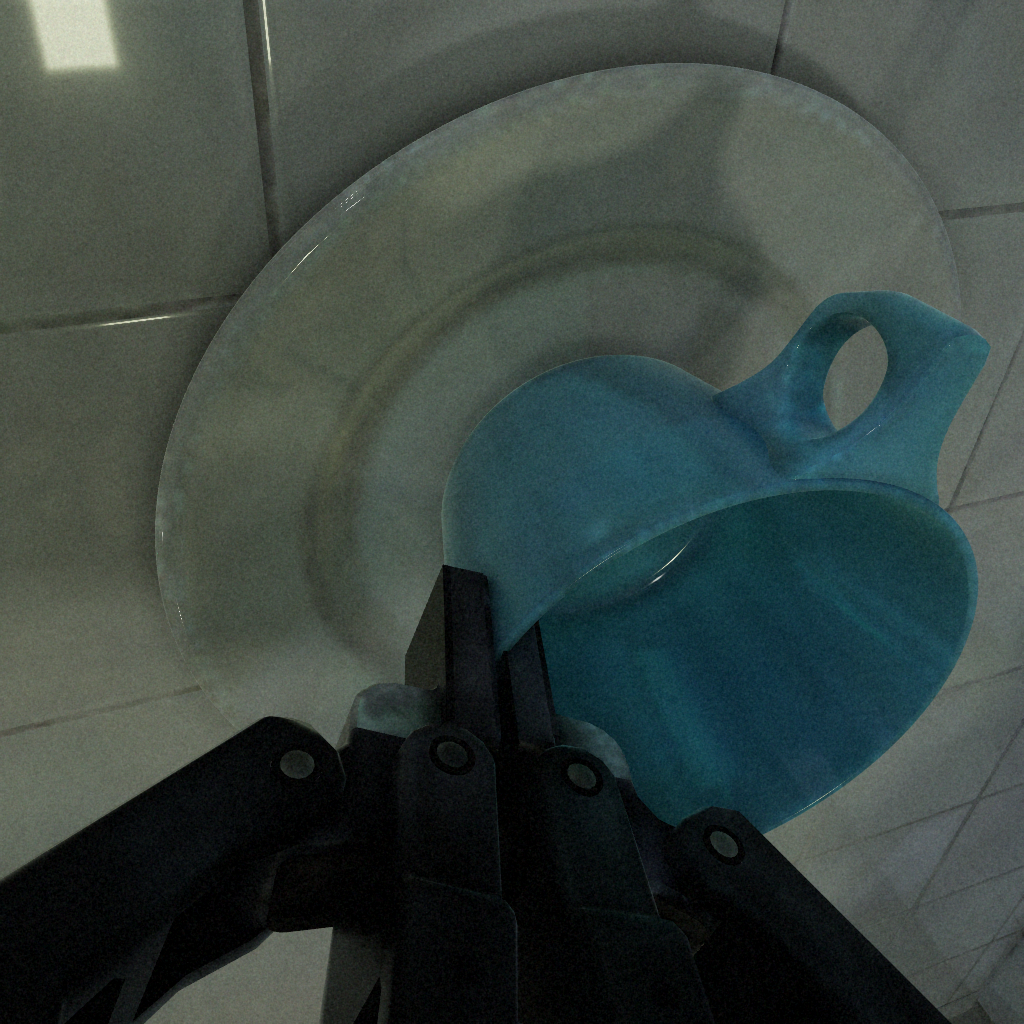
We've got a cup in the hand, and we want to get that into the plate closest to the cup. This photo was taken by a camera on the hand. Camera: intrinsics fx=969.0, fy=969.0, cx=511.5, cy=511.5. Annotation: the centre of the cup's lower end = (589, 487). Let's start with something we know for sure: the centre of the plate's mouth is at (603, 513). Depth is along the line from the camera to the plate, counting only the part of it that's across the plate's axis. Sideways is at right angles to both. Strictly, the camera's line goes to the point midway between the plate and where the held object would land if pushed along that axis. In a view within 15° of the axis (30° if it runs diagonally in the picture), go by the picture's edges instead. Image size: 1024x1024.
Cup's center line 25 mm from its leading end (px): (634, 558)
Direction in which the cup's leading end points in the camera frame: [-0.31, -0.59, 0.75]
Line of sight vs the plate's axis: 47.1 deg
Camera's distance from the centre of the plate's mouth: 24.3 cm
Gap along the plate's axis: 15.1 mm
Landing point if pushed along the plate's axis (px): (562, 449)

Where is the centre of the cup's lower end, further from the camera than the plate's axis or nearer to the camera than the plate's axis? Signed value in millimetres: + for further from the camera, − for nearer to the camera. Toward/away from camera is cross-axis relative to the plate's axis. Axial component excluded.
-25.8

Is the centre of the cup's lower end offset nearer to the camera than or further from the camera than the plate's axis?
Nearer

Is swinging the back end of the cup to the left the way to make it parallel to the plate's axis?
No

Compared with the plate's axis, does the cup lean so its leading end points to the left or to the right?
Right

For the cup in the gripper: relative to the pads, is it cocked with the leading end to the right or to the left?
Left

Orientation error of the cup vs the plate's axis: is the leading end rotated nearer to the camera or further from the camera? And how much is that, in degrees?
2.5 deg further
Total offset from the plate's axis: 25.8 mm
